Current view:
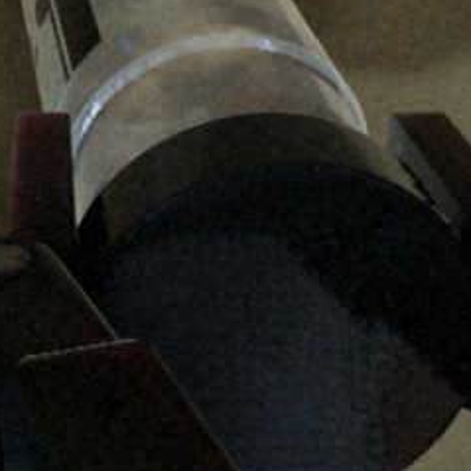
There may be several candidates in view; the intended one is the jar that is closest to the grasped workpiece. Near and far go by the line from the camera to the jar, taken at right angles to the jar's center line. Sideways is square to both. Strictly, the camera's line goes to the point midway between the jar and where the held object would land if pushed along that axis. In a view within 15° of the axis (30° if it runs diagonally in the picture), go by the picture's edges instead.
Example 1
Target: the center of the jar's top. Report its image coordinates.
(238, 229)
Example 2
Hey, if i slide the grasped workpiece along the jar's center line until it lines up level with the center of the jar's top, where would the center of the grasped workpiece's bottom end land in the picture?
(225, 212)
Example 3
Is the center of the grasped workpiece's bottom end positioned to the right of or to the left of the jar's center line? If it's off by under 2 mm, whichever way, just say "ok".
ok
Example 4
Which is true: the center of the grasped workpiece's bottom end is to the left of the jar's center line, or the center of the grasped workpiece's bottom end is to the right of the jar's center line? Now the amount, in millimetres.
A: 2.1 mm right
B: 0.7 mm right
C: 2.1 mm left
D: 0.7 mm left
D
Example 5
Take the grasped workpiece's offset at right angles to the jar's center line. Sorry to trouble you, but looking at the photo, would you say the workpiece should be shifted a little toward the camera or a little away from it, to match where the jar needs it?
away
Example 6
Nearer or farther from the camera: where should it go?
farther
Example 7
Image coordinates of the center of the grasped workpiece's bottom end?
(254, 288)
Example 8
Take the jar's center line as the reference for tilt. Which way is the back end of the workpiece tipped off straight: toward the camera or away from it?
The back end is tipped toward the camera.
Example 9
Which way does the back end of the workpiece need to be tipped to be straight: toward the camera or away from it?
The back end needs to be tipped away from the camera.
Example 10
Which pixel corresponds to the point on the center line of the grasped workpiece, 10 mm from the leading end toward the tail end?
(274, 339)
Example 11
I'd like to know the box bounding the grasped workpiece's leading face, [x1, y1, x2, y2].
[62, 111, 447, 446]
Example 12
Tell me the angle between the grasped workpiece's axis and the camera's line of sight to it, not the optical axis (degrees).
34.6 deg
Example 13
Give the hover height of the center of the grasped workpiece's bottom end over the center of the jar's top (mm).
15.0 mm
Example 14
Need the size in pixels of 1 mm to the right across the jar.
8.0
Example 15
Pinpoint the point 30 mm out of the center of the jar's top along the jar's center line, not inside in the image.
(303, 398)
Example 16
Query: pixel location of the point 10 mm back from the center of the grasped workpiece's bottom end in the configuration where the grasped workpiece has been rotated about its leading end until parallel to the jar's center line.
(277, 346)
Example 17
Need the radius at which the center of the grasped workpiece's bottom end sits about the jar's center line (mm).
3.3 mm
